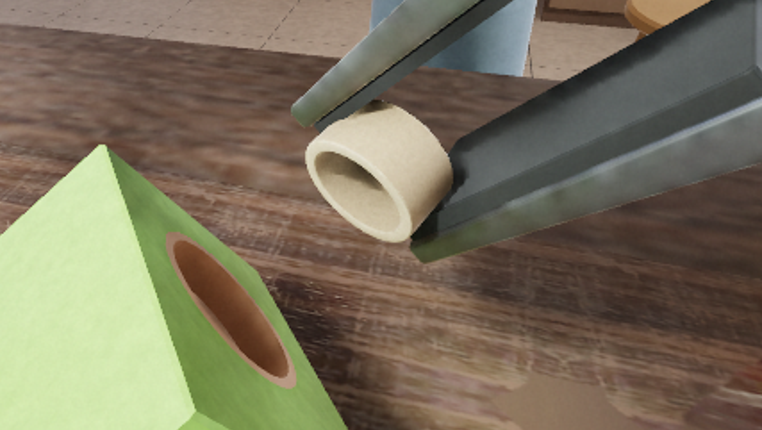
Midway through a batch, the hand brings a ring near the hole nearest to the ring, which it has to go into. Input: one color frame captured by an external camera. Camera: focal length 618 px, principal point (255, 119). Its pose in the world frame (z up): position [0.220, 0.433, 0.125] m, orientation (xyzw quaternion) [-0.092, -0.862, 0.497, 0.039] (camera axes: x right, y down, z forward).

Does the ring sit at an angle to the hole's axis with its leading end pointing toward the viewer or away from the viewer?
Toward
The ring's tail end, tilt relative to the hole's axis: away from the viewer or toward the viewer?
Away
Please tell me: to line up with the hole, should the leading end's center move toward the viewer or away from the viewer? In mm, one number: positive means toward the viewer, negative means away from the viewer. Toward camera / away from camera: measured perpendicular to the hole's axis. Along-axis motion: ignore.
1.6
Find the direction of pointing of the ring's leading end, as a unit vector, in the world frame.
[0.81, 0.50, -0.31]
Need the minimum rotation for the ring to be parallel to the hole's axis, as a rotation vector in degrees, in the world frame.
[-14, 13, -16]
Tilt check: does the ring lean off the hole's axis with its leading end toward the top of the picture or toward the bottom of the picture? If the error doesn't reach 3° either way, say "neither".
Down
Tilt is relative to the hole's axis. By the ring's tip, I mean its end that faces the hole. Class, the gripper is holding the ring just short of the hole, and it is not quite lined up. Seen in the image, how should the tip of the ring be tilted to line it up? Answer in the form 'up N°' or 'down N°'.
up 4°
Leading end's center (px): (355, 193)
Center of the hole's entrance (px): (231, 305)
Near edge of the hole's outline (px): (213, 321)
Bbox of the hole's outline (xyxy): [173, 239, 288, 377]
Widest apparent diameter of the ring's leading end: 137 px
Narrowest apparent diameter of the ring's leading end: 57 px
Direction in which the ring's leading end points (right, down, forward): [-0.68, 0.61, -0.40]
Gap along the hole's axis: 25.4 mm
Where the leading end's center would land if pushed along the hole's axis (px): (233, 303)
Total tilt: 25°
